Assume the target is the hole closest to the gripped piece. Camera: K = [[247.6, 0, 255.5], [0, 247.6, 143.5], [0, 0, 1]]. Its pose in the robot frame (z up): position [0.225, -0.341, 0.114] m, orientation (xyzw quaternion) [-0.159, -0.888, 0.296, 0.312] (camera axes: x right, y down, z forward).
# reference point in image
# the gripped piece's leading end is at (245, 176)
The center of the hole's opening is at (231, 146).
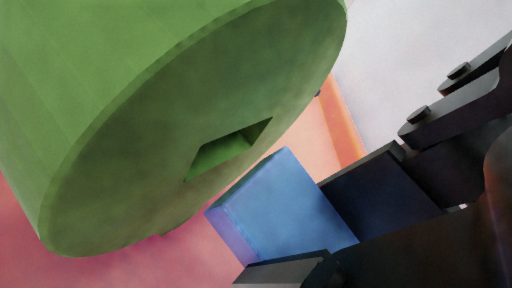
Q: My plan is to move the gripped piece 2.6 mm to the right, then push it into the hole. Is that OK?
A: No. Swing the gripped piece's back end 4° to the right and 15° nearer to the camera, pivoting on its leading end. Turn it 11° clockwise, as seen from its back end. Then make that move, and slide it straight in.
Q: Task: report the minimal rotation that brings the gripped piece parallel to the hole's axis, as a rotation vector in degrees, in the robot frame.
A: [13, 4, -7]
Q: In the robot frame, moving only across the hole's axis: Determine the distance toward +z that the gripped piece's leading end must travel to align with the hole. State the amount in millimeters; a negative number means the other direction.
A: 2.2
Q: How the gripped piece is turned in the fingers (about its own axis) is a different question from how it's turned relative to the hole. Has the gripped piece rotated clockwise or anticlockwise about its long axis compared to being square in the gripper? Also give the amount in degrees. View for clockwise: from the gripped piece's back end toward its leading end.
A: 2° clockwise
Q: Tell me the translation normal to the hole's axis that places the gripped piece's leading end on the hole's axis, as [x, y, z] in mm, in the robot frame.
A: [-1.5, -0.4, 2.2]
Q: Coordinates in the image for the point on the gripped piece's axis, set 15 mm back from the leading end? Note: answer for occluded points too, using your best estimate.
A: (276, 217)
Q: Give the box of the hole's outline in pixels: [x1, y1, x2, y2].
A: [180, 115, 274, 184]
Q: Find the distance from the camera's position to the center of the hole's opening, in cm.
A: 7.5 cm
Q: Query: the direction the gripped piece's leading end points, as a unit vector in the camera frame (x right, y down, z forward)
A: [-0.60, -0.80, -0.02]
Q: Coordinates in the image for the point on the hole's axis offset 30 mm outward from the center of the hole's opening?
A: (301, 225)
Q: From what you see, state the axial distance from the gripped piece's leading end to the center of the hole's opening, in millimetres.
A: 9.5
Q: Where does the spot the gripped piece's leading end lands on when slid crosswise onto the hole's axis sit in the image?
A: (252, 170)
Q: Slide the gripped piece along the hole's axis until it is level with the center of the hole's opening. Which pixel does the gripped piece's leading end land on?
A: (225, 153)
